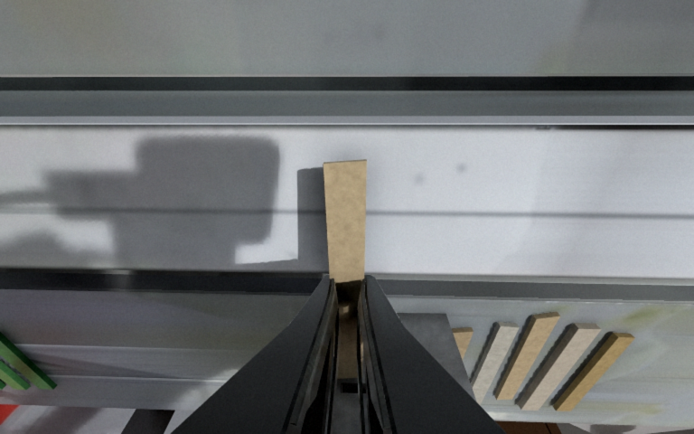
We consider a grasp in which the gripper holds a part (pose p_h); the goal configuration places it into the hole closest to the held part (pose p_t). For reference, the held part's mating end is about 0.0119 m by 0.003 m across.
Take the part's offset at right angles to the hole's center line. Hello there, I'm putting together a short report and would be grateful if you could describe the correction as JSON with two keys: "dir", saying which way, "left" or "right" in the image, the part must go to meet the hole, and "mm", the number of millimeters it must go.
{"dir": "right", "mm": 3.3}
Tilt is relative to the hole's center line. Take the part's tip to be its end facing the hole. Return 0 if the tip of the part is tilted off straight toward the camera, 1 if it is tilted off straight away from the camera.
0
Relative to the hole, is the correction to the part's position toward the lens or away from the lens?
Toward the lens
